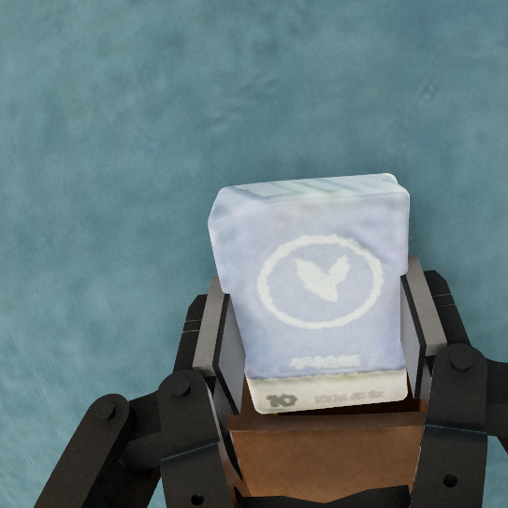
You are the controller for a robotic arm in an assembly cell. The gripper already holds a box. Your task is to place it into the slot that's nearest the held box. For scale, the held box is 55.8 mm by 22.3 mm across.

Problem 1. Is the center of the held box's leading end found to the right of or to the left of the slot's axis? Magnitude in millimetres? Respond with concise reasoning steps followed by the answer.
Leading end at (328, 390), slot at (349, 392)
Gap along the axis ≈ 3.9 mm
Pushed straight in, it lands at (328, 398)
Its miss has a component of 20.5 px to the left
Scale that way ≈ 2.71 px/mm
Offset = 20.5 / 2.71 = 7.6 mm
So: 7.6 mm left
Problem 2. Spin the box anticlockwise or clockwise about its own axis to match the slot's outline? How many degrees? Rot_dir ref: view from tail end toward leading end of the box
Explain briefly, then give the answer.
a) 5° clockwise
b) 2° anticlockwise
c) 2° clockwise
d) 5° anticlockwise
Across its leading end, its midline runs from (255, 395) to (401, 382)
Matched to the slot, that would run from (255, 393) to (402, 384)
So it's rolled about 2° anticlockwise
So: c
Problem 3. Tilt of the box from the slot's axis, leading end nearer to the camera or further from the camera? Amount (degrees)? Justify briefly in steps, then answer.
If it were straight, the box would be seen about 54° from end-on
It's seen about 45° from end-on
Its tail end leans 54 - 45 = 9° nearer to the camera, so its leading end points further from the camera
So: 9° further
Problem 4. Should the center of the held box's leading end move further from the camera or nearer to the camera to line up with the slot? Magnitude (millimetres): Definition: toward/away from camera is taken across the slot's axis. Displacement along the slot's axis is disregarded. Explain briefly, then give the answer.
Leading end at (328, 390), slot at (349, 392)
Gap along the axis ≈ 3.9 mm
Pushed straight in, it lands at (328, 398)
Its miss has a component of 5.5 px nearer to the camera
Scale that way ≈ 1.61 px/mm
Offset = 5.5 / 1.61 = 3.4 mm
So: 3.4 mm further
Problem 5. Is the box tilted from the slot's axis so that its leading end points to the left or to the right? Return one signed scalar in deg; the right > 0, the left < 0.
3
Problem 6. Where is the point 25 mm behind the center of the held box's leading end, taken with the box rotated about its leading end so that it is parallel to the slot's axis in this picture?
(325, 329)
